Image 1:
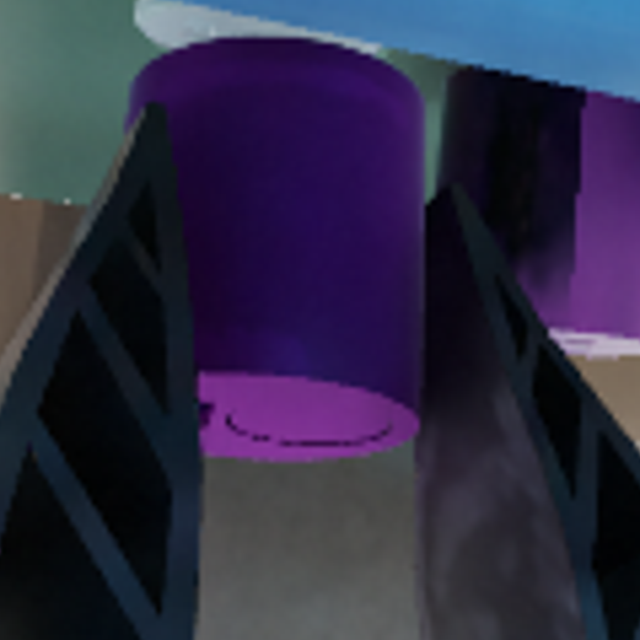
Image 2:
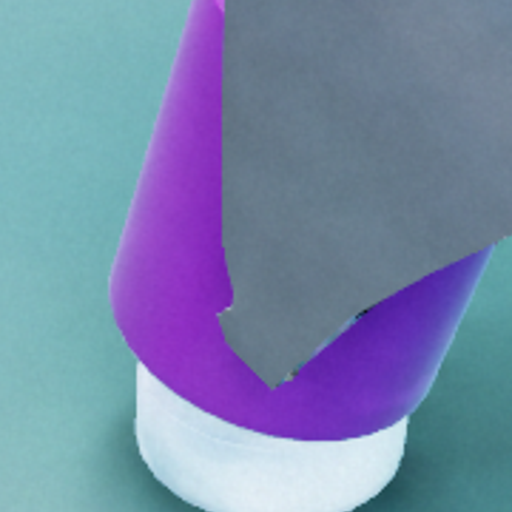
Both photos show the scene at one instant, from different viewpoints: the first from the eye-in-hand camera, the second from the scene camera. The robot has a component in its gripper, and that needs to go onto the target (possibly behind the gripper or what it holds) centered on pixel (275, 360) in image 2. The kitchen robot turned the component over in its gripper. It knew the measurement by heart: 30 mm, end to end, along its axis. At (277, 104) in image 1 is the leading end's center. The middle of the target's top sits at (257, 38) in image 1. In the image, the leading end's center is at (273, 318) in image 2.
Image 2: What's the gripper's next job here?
Swing the component's back end 13 degrees to the left and 4 degrees further from the camera, pivoting on its leading end. Shift the component 2 mm further from the camera. Then push it straight on.
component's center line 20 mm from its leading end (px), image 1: (265, 310)
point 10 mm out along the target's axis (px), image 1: (246, 144)
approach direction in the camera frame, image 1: [0.08, -0.96, 0.27]
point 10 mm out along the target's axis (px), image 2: (283, 261)
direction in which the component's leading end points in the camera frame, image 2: [-0.28, 0.78, 0.56]
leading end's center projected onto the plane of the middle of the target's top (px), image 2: (268, 377)
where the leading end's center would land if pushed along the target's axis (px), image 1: (283, 41)
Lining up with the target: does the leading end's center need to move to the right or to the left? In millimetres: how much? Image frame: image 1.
2 mm left
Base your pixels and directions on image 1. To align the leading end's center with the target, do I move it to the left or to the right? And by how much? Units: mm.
2 mm left
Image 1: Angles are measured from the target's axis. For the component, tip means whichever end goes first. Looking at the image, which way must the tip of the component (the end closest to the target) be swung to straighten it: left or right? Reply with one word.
right
